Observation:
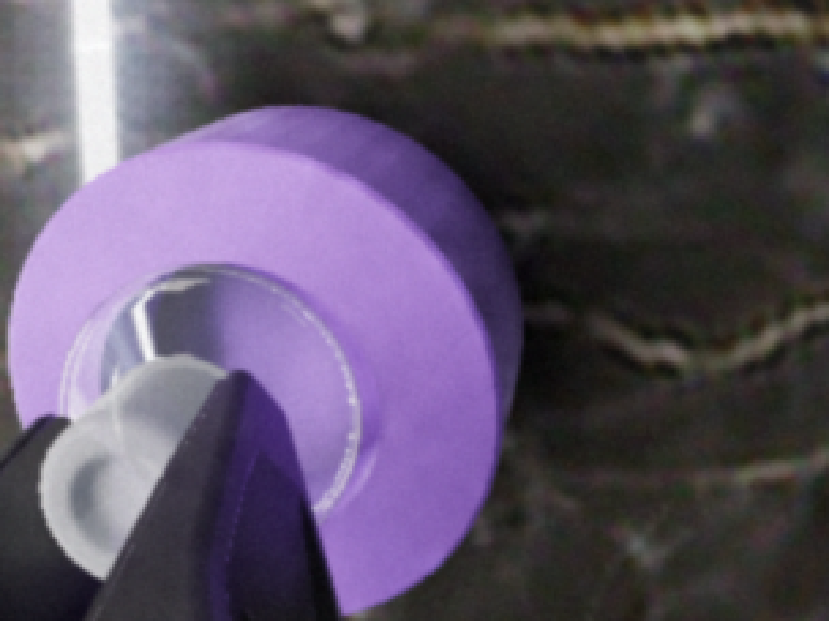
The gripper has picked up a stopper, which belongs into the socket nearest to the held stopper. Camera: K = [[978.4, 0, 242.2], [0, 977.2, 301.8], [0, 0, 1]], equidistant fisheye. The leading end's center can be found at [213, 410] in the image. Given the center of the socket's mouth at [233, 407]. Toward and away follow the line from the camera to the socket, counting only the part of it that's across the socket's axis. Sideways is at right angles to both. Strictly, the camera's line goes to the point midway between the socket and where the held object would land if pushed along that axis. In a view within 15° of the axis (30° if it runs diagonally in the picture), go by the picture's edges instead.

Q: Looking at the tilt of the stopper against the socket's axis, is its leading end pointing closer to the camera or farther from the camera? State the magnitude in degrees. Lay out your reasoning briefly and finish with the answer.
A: If it were straight, the stopper would be seen about 34° from end-on
It's seen about 25° from end-on
Its rear end leans 34 - 25 = 9° closer to the camera, so its leading end points farther from the camera
Final answer: Farther, 9°

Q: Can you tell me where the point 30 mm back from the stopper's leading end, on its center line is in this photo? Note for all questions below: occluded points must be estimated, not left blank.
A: [125, 505]

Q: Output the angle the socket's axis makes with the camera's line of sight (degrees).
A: 33°

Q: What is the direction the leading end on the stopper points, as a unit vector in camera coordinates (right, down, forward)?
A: [0.26, -0.21, 0.94]

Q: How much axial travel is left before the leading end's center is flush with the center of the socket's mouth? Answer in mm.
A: 4.2 mm

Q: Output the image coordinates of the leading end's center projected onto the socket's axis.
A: [222, 421]

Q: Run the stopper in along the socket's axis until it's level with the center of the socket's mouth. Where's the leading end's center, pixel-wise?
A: [225, 397]
